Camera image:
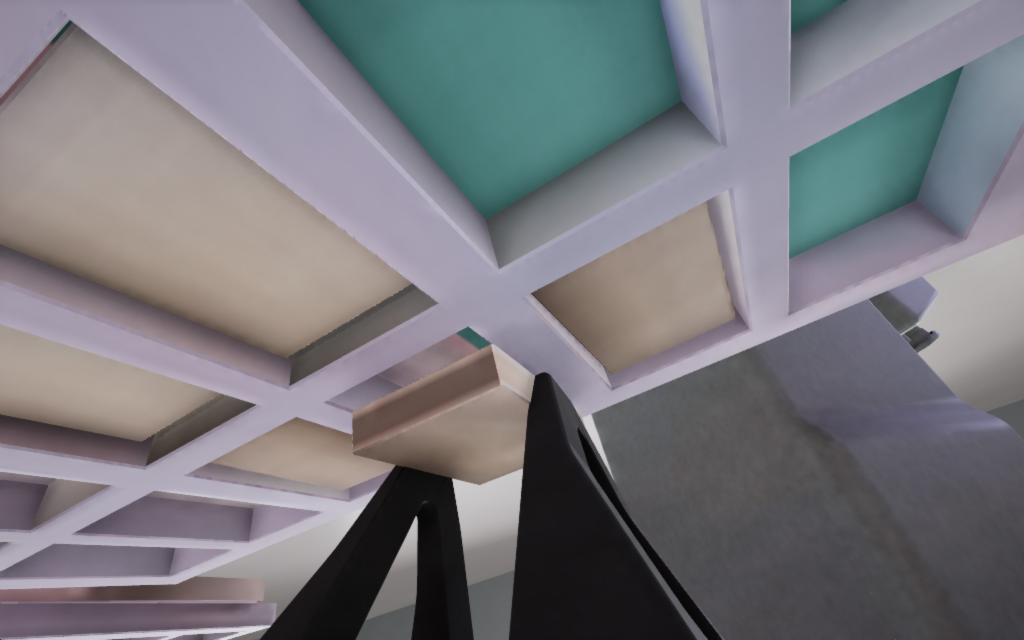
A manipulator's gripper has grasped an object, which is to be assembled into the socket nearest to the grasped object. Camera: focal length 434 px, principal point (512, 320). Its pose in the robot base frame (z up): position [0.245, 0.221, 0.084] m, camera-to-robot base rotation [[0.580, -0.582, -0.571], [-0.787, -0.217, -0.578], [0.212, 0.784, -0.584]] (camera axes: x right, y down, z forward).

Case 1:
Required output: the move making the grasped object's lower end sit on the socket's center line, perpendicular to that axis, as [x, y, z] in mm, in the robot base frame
[-4.0, 1.6, 0.0]

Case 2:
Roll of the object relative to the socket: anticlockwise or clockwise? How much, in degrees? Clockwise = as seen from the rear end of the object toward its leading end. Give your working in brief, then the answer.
Across its leading end, its midline runs from (422, 436) to (544, 382)
Matched to the socket, that would run from (423, 436) to (544, 381)
So it's rolled about 1° clockwise
=> clockwise, 1°

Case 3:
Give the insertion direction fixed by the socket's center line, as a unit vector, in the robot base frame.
[0.00, 0.00, -1.00]

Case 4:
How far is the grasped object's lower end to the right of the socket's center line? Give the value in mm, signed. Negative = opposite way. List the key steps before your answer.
Leading end at (480, 410), socket at (465, 404)
Gap along the axis ≈ 3.8 mm
Pushed straight in, it lands at (478, 397)
Its miss has a component of 14.1 px to the right
Scale that way ≈ 3.79 px/mm
Offset = 14.1 / 3.79 = 3.7 mm
=> +3.7

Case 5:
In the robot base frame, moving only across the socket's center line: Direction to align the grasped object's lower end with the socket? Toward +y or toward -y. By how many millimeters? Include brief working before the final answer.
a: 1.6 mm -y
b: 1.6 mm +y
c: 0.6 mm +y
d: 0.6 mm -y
Move to the right ≈ -3.7 mm, along [0.60, -0.80, 0.00]
Move away from the viewer ≈ 2.3 mm, along [-0.80, -0.60, 0.00]
y: -3.7 × -0.8 + 2.3 × -0.6 = 1.6 mm
=> b

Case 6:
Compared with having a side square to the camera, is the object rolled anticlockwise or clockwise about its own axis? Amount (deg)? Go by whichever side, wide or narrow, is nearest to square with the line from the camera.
anticlockwise, 27°

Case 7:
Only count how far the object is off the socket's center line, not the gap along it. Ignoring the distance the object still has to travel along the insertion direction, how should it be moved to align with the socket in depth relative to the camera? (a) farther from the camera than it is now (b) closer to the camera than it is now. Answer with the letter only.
a

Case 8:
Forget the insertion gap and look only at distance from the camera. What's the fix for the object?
Move it away from the camera.

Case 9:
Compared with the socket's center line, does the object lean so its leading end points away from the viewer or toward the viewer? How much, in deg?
toward, 2°

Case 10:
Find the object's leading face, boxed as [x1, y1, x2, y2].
[350, 341, 579, 453]

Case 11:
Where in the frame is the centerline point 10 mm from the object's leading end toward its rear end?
(488, 447)

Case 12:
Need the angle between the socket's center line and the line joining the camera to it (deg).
64°

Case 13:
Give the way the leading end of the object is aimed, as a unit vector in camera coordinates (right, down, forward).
[-0.22, -0.80, 0.56]

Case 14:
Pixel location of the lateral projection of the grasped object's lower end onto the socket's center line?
(467, 417)

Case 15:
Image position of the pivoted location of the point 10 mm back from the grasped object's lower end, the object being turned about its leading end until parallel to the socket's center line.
(487, 447)
